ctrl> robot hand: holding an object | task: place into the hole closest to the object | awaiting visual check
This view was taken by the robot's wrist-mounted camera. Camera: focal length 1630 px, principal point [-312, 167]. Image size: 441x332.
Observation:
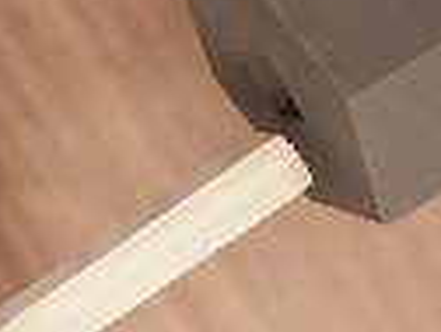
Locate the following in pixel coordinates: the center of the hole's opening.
[272, 86]

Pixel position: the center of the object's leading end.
[287, 154]

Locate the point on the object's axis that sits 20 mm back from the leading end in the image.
[128, 264]

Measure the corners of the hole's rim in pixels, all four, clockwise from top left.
[240, 52], [267, 56], [305, 121], [276, 115]

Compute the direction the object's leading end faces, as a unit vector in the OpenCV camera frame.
[0.83, -0.56, 0.08]

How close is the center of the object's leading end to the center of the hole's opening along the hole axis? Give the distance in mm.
2.8 mm

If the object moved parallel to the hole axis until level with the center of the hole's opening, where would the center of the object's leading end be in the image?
[310, 139]

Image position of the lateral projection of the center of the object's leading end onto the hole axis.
[248, 100]

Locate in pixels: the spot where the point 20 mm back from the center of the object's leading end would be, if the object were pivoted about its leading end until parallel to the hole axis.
[117, 257]

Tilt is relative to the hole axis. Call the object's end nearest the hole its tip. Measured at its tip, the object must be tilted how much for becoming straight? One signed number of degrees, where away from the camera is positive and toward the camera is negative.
-6°

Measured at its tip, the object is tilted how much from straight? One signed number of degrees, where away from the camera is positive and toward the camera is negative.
+6°

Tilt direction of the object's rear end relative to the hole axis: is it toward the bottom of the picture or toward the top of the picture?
Down

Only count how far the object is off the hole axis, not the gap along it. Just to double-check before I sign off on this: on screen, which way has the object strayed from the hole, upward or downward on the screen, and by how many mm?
Downward, 6.6 mm

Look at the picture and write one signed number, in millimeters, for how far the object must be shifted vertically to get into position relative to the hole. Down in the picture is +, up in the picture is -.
-6.6 mm
